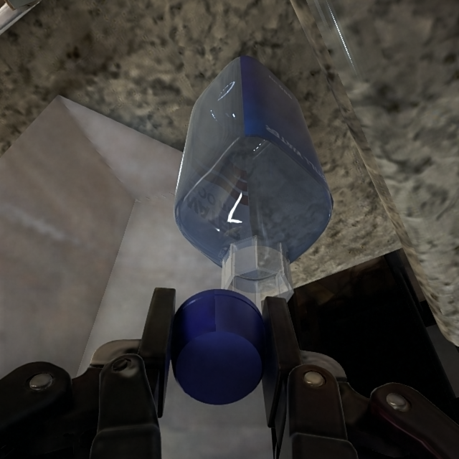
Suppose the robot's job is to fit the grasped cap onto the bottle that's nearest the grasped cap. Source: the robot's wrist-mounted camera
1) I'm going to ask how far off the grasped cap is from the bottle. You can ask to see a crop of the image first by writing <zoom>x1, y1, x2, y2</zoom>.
<zoom>80, 219, 320, 459</zoom>
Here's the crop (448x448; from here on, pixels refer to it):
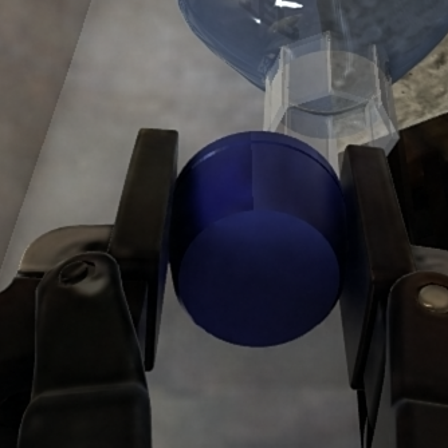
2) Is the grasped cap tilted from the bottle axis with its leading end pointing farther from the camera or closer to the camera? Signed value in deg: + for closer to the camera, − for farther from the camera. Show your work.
If it were straight, the grasped cap would be seen about 52° from end-on
It's seen about 31° from end-on
Its rear end leans 52 - 31 = 21° closer to the camera, so its leading end points farther from the camera
Final answer: -21
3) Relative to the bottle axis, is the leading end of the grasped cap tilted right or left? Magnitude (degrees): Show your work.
Leading end at (257, 207)
20 mm back along its center line: (259, 275)
If it were straight, that would be at (252, 307)
The difference has a component of 7.6 px right
At about 6.28 px/mm, that's 7.6 / 6.28 = 1.2 mm
Its rear end leans asin(1.2 / 20) = 3° that way, so its leading end points left
Final answer: 3 degrees left
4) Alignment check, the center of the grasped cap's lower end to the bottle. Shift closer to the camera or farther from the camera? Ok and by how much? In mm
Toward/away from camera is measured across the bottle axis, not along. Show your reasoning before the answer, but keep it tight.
Leading end at (257, 207), bottle at (331, 138)
Gap along the axis ≈ 14.5 mm
Pushed straight on, it lands at (260, 148)
Its miss has a component of 10.1 px farther from the camera
Scale that way ≈ 3.52 px/mm
Offset = 10.1 / 3.52 = 2.9 mm
Final answer: 2.9 mm closer
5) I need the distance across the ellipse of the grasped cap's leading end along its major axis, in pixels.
174
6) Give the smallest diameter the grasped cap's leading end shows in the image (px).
152
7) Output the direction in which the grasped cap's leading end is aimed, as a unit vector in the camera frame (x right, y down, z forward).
[-0.04, -0.30, 0.95]
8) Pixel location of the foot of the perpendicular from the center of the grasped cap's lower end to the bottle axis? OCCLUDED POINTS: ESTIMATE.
(334, 197)
